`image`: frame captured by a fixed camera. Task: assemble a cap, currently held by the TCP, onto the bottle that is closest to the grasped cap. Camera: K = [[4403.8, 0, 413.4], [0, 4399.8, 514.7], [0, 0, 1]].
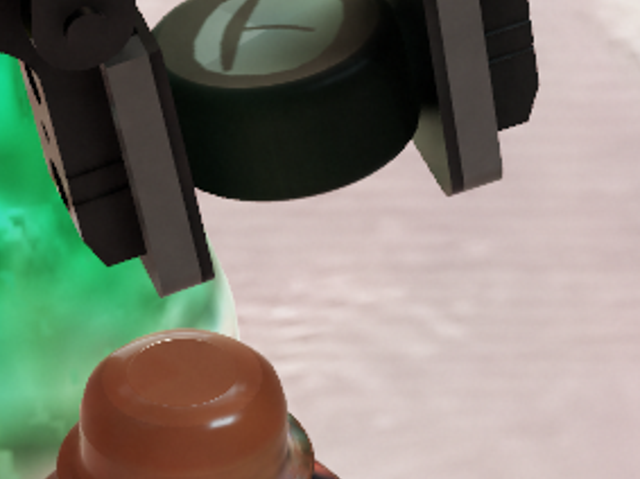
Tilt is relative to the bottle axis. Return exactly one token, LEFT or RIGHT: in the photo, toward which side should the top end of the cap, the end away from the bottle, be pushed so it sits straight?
RIGHT
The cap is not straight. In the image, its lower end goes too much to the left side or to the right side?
right
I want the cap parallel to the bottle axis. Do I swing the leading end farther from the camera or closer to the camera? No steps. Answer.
Farther
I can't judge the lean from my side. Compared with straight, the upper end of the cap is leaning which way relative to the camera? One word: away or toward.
away
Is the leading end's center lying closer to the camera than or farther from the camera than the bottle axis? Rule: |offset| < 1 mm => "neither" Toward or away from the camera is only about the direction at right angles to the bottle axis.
Closer
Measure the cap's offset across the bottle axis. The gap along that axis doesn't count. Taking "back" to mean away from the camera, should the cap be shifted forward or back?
back
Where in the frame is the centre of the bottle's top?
(181, 372)
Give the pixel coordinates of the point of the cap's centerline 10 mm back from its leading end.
(278, 69)
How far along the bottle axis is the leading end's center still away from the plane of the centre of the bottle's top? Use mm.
36.4 mm
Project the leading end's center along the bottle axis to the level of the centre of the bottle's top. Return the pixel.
(299, 380)
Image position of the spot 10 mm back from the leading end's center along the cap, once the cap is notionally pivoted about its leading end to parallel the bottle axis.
(293, 69)
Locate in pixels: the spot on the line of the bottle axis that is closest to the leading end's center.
(171, 131)
